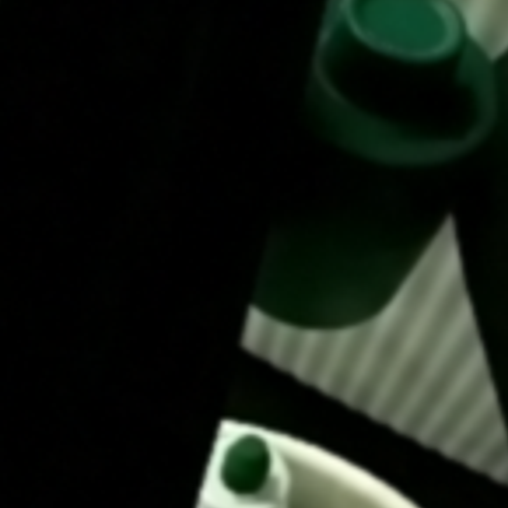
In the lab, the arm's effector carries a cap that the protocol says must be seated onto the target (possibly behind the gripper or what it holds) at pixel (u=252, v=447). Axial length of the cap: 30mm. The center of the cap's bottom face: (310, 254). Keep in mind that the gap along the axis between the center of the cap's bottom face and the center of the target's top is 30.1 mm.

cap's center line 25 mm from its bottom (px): (384, 59)
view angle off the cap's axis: 38 deg
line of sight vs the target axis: 25 deg
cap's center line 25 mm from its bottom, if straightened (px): (375, 71)
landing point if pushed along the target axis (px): (257, 397)

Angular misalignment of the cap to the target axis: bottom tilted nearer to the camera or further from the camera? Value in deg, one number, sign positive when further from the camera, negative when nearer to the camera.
-4

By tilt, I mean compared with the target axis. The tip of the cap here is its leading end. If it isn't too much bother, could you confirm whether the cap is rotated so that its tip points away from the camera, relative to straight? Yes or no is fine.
No

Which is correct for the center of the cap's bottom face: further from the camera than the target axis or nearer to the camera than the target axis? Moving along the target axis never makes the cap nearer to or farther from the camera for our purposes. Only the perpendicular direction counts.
further

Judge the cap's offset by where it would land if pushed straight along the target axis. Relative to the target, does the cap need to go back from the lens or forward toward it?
Forward toward the lens, 6 mm.

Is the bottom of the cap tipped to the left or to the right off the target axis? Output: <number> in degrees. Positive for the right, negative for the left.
-1
